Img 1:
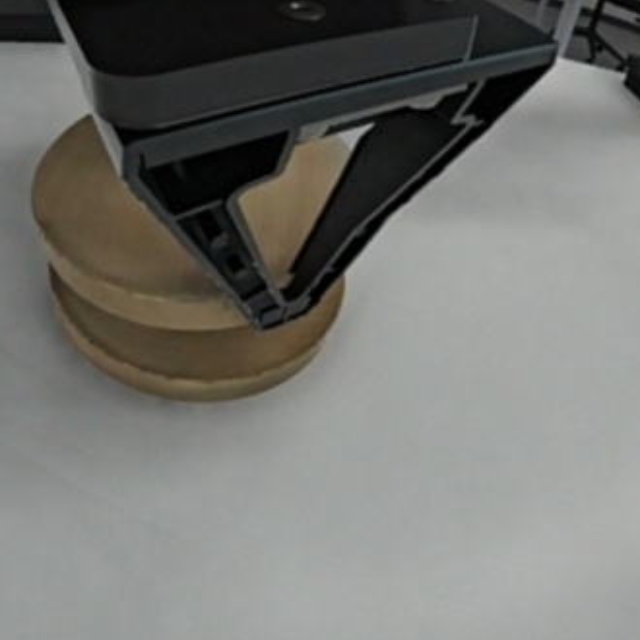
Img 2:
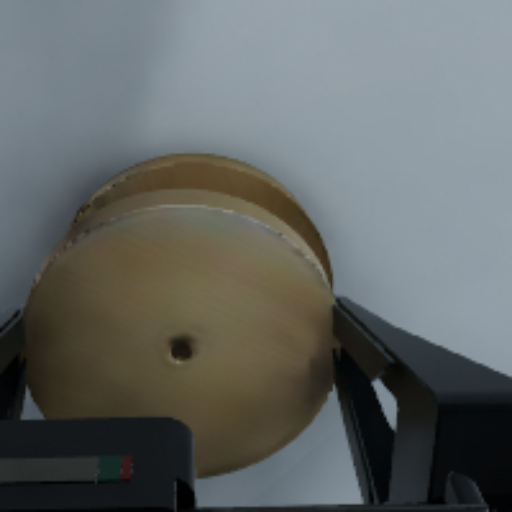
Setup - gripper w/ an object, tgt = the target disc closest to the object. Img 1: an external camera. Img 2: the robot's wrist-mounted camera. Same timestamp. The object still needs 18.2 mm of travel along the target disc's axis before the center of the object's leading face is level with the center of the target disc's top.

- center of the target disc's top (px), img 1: (199, 251)
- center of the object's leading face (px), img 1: (197, 198)
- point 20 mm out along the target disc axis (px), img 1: (205, 201)
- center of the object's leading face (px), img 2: (181, 329)
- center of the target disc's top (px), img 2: (192, 299)
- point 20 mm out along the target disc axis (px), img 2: (194, 330)
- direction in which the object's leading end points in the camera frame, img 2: [-0.02, -0.32, 0.95]
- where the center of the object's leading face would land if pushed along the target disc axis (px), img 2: (180, 301)
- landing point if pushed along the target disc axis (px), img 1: (193, 243)
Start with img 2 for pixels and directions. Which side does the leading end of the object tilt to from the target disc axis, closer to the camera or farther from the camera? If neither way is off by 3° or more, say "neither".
closer
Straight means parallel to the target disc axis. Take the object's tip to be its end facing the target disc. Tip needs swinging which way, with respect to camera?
Away from the camera.
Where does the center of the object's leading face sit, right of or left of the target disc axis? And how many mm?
left, 3.9 mm
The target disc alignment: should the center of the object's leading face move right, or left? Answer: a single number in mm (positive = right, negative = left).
3.9
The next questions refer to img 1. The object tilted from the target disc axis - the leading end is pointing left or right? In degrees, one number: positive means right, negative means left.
5.2
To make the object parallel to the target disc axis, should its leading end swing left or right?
left
